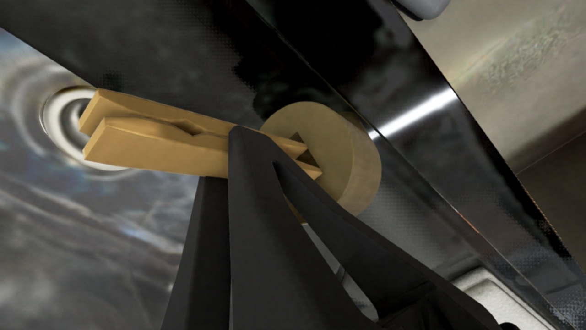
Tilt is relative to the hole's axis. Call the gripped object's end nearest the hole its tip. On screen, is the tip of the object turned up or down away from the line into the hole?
up

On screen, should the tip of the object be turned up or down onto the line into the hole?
down

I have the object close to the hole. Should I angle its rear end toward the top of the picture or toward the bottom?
Top

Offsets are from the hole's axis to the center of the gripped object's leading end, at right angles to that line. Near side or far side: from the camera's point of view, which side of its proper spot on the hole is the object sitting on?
Near side

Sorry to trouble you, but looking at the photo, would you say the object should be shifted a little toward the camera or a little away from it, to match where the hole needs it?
away

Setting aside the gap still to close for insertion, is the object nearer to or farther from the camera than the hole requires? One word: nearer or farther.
nearer

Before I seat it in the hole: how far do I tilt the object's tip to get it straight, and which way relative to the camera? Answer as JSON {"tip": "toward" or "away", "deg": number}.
{"tip": "away", "deg": 2}

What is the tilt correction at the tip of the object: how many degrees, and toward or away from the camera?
2° away from the camera

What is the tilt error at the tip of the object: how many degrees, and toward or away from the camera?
2° toward the camera
